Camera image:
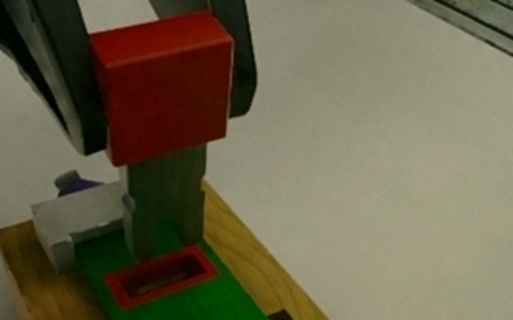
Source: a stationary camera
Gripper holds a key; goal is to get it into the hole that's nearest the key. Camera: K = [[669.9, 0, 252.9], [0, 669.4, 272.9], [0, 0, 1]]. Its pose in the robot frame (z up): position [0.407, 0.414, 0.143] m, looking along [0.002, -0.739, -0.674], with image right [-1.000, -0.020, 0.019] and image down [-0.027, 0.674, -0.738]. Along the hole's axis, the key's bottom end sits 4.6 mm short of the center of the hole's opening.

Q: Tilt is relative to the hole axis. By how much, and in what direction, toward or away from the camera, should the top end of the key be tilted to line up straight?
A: 10° away from the camera

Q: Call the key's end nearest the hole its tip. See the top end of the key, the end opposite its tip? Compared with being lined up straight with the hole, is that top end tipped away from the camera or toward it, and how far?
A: Toward the camera, 10 degrees.

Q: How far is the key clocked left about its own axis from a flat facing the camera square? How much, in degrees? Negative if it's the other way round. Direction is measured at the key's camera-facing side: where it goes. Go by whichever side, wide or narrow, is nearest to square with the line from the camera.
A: -22

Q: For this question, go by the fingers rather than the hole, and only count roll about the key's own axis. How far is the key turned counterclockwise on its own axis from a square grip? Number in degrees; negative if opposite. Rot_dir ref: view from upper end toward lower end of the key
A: 0

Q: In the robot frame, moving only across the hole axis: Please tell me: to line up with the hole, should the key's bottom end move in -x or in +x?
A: +x

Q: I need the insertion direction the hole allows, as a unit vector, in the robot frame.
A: [0.00, 0.00, -1.00]

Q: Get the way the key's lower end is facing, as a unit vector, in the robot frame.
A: [0.07, -0.16, -0.98]

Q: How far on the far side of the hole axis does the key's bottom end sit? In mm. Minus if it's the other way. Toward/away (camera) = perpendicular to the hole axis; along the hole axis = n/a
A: 2.8

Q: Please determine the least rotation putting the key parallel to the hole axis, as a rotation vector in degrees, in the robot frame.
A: [9, 4, 0]

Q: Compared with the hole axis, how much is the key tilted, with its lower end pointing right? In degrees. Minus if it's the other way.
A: -2
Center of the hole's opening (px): [161, 275]
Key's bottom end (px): [165, 250]
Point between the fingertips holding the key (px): [168, 73]
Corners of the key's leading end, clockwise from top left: [130, 255], [192, 235], [198, 246], [136, 266]
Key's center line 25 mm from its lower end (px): [163, 164]
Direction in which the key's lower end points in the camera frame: [-0.09, 0.62, 0.78]
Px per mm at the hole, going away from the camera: 3.1
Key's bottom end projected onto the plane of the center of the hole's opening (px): [166, 266]
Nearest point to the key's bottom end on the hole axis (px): [160, 259]
